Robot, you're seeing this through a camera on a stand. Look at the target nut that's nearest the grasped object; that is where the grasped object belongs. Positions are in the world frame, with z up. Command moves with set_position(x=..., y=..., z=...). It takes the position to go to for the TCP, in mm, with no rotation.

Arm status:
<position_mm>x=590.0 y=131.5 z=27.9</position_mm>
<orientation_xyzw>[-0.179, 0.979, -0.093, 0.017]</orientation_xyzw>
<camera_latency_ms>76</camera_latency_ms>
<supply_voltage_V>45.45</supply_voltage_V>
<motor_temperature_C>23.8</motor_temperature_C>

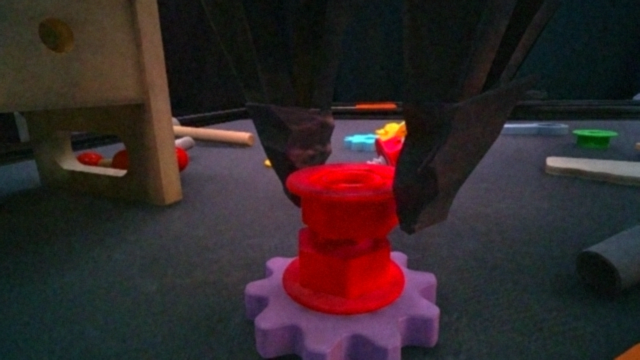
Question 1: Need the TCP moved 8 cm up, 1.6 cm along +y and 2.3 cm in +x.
set_position(x=613.0, y=147.5, z=107.9)

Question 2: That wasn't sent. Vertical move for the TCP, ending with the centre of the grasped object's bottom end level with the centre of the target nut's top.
set_position(x=590.0, y=131.5, z=23.5)
